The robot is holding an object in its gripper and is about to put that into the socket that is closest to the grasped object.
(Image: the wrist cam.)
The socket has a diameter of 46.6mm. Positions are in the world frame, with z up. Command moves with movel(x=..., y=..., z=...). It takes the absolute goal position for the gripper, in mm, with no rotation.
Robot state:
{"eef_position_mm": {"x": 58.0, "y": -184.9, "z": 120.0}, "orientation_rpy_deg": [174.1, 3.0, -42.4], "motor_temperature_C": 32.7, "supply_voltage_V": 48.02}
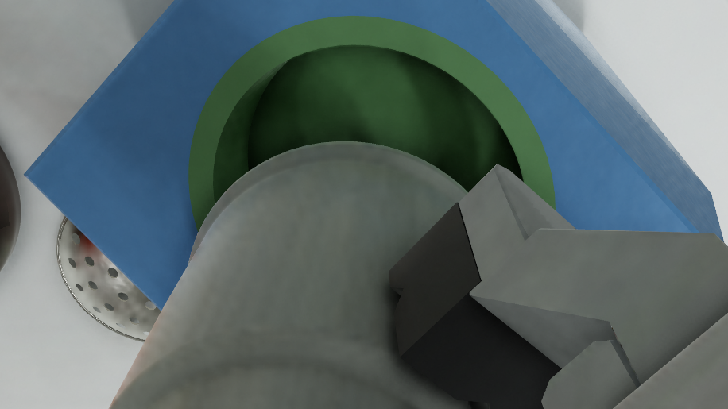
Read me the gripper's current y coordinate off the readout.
-184.9 mm
